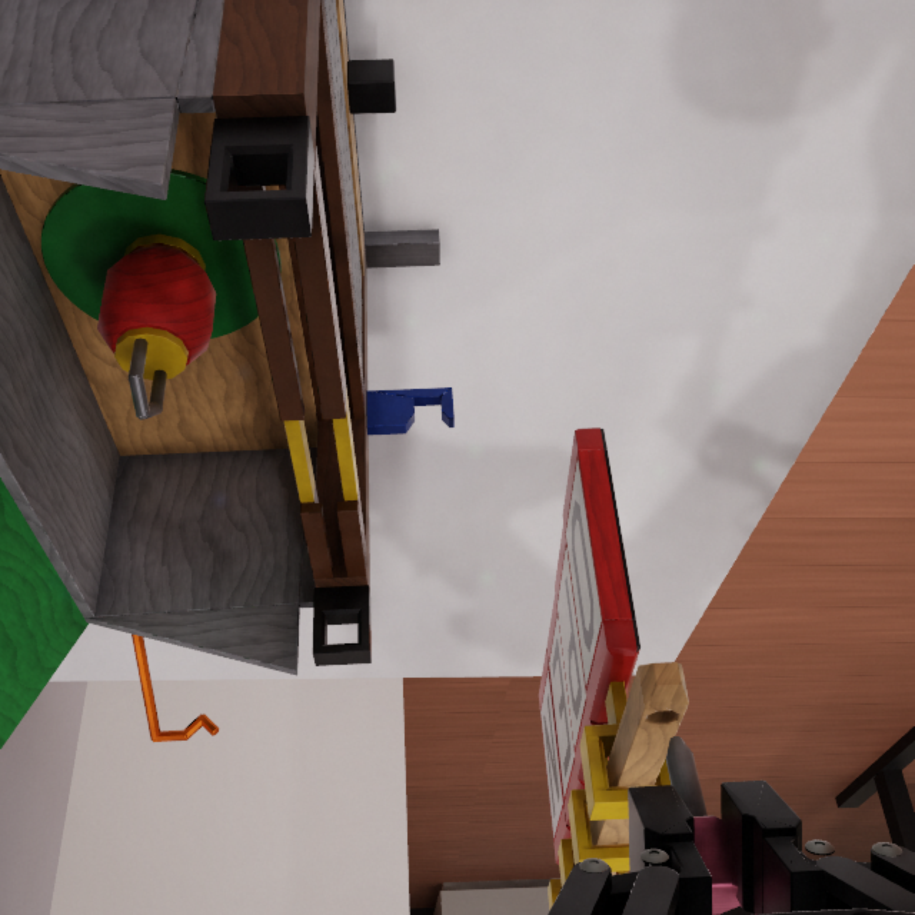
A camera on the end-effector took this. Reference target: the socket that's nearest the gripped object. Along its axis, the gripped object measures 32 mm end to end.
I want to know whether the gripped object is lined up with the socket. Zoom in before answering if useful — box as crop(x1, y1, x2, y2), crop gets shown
crop(490, 635, 770, 915)
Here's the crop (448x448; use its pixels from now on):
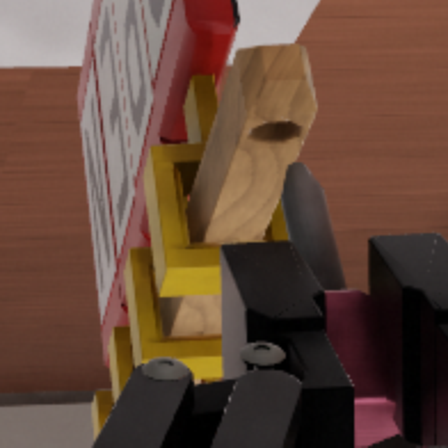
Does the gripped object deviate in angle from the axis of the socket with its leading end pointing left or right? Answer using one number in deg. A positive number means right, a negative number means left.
-2
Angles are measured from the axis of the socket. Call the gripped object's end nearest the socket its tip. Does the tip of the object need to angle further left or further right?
Further right
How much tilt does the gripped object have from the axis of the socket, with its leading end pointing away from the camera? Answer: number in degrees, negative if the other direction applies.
9
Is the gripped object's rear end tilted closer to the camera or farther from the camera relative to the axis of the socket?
closer
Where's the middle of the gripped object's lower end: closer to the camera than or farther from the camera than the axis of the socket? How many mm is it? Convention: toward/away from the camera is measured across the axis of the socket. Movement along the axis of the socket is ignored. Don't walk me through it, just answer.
5 mm closer
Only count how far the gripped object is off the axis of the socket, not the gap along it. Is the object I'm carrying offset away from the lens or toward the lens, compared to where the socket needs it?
It's offset toward the lens.
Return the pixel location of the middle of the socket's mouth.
(275, 131)
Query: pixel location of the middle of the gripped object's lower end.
(295, 165)
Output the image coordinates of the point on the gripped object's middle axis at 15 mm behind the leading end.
(321, 280)
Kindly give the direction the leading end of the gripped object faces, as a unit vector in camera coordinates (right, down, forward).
[-0.06, -0.71, 0.70]
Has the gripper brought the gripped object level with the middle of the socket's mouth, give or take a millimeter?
no
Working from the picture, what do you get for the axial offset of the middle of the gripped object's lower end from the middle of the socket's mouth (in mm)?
7
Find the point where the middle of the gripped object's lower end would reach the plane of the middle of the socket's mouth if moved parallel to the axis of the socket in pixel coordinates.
(286, 113)
